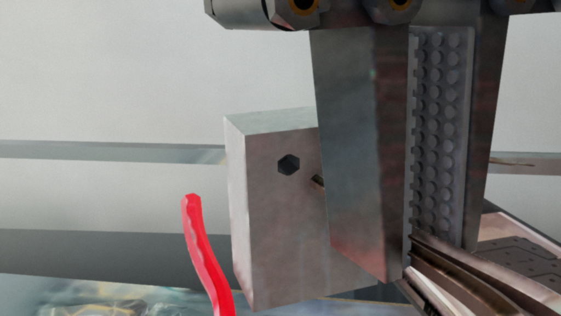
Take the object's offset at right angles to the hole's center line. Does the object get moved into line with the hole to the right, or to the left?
left
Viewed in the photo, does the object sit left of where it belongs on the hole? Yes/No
No
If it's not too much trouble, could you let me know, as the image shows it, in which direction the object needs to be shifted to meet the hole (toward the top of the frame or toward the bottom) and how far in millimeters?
Toward the top of the frame, 6.3 mm
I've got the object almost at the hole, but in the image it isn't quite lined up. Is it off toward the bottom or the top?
bottom
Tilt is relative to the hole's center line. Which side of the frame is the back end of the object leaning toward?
Right
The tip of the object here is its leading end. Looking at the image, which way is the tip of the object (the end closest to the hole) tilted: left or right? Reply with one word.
left
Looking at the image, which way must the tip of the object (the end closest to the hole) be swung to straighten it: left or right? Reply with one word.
right
